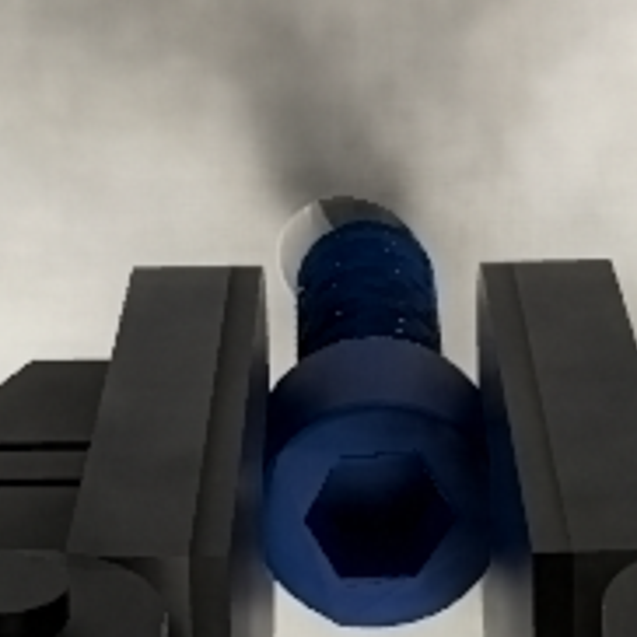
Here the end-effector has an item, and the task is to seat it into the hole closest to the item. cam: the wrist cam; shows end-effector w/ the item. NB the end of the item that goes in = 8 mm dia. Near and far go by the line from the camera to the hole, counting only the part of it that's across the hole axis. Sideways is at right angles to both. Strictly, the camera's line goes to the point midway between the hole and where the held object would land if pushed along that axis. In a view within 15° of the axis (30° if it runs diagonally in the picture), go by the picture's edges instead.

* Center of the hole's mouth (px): [351, 265]
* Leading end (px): [365, 282]
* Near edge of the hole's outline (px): [378, 207]
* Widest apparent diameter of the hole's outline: 147 px
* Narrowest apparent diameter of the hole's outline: 124 px
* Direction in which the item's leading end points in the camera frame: [0.00, -0.29, 0.96]
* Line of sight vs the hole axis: 31.9 degrees
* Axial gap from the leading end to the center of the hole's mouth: 4.9 mm
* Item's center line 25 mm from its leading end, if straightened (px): [255, 519]
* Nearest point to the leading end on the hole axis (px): [332, 304]
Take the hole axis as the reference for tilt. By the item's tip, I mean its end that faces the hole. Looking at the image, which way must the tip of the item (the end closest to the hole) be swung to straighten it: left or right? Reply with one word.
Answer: right
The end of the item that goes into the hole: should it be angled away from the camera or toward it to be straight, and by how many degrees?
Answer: Toward the camera, 10.3°
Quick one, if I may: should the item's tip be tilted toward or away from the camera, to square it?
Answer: Toward
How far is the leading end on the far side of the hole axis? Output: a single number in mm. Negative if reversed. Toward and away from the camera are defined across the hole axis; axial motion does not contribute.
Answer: -2.4
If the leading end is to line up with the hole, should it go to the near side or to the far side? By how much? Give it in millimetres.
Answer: Far side, 2.4 mm
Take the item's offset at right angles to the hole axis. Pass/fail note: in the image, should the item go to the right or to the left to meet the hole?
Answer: To the left
